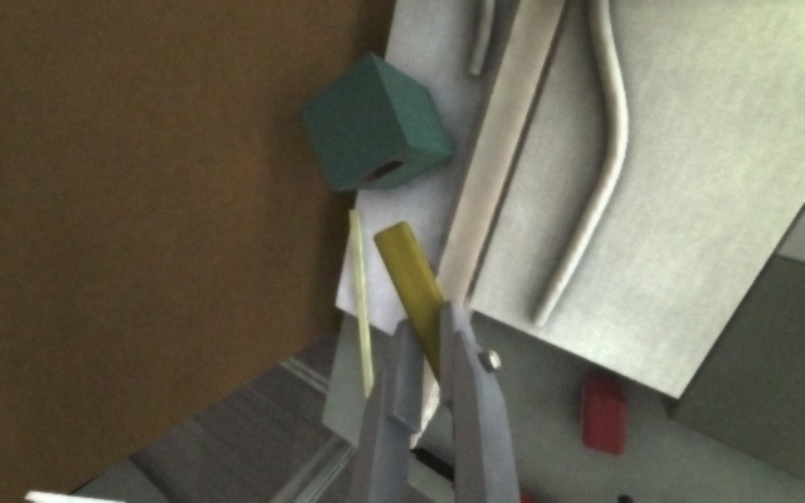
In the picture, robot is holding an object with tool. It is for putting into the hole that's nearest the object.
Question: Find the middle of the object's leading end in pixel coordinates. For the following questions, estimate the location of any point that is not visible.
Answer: (390, 228)
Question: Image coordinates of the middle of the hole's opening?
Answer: (382, 171)
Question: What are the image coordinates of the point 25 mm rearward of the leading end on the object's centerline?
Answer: (410, 273)
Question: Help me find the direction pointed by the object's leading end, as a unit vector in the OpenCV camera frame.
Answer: [-0.41, -0.91, 0.07]
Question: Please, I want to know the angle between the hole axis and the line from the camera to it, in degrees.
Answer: 75.8
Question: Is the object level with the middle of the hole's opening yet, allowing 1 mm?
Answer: No
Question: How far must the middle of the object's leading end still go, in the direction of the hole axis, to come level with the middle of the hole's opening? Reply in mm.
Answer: 30.5 mm
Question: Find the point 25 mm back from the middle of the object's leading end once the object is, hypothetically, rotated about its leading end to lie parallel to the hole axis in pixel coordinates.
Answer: (408, 273)
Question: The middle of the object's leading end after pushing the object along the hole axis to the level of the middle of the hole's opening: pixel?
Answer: (367, 172)
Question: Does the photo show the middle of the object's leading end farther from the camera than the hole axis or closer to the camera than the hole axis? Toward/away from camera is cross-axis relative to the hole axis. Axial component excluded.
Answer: Closer
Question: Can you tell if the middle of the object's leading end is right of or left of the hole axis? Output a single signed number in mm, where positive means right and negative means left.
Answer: -7.3
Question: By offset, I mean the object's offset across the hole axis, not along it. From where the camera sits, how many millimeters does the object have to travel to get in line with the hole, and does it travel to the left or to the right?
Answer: 7.3 mm, to the right
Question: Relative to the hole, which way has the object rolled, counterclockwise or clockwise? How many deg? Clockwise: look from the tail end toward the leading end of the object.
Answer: 20.4 deg clockwise
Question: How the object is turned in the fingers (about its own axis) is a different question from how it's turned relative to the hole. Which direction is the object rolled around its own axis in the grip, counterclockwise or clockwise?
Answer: Clockwise
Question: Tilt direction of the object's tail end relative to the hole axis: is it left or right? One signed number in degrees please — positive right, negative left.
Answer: 2.2
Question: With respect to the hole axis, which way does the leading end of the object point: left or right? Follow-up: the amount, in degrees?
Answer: 2.2 deg left
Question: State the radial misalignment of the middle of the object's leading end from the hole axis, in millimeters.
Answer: 12.4
